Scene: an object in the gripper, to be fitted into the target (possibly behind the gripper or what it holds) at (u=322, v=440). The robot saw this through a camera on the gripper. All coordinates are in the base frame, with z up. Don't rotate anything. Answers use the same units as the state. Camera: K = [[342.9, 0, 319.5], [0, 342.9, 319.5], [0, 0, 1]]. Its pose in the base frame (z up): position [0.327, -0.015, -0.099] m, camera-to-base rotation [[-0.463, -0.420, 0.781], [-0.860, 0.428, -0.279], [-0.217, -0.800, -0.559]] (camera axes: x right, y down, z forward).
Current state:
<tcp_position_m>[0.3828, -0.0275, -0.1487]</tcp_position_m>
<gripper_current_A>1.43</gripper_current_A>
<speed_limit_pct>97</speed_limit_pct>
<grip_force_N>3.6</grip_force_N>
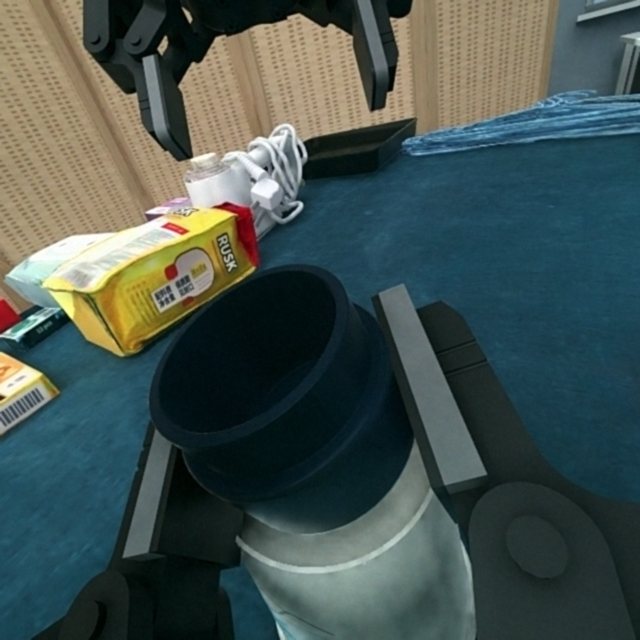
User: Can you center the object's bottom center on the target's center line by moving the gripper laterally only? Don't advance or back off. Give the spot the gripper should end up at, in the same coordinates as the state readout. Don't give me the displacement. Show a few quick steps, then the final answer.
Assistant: Now at [0.3828, -0.0275, -0.1487]
Move by [0.0031, 0.0002, 0.0000]
x: 0.3828 + 0.0031 = 0.3859
y: -0.0275 + 0.0002 = -0.0273
z: -0.1487 + 0.0000 = -0.1487
=> [0.3859, -0.0273, -0.1487]
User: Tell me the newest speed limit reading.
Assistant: 97%
